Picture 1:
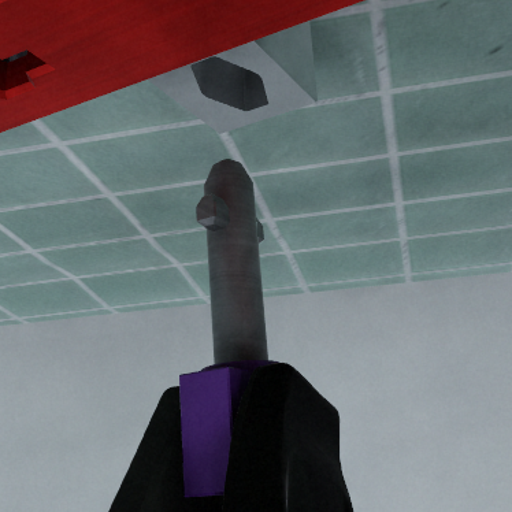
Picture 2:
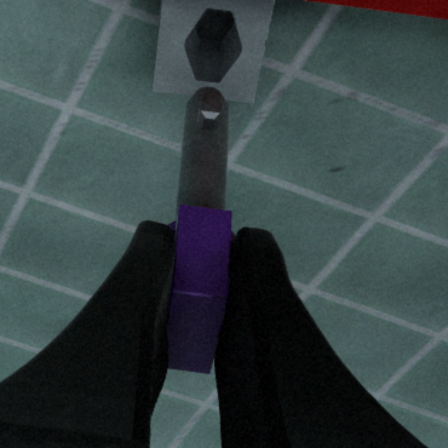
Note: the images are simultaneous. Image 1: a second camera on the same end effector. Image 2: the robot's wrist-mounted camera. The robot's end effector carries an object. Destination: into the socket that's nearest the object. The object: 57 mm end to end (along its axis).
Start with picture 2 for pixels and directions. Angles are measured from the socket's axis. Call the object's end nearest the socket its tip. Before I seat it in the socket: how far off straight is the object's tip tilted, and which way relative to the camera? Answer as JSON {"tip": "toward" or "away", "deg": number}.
{"tip": "toward", "deg": 3}
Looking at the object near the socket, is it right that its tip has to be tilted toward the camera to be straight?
No
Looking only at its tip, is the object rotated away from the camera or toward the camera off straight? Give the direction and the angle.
Toward the camera, 3°
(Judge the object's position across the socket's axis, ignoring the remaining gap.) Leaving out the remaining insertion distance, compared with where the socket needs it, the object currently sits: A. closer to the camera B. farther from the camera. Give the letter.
A
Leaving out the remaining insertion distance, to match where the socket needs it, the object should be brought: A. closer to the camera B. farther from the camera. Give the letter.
B
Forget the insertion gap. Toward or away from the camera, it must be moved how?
Away from the camera
